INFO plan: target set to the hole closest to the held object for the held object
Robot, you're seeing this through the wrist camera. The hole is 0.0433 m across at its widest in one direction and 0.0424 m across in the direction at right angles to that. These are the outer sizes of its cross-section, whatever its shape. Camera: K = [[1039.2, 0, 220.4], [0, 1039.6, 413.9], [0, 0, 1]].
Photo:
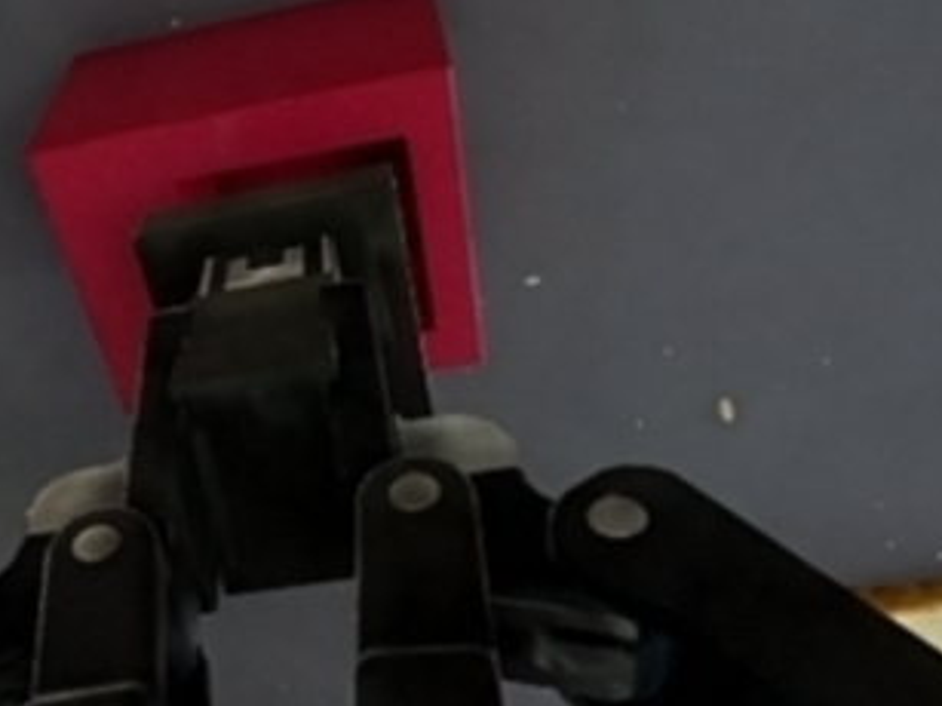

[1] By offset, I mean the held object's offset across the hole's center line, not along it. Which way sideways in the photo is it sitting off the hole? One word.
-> left

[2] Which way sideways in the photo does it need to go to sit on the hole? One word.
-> right

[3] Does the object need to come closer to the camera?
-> No.

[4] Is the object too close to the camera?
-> Yes.

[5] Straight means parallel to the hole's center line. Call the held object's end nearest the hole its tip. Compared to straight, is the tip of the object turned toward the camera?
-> No

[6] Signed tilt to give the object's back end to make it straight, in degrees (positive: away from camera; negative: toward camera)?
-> +10°

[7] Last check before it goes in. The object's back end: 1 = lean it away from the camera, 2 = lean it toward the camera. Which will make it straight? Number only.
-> 1
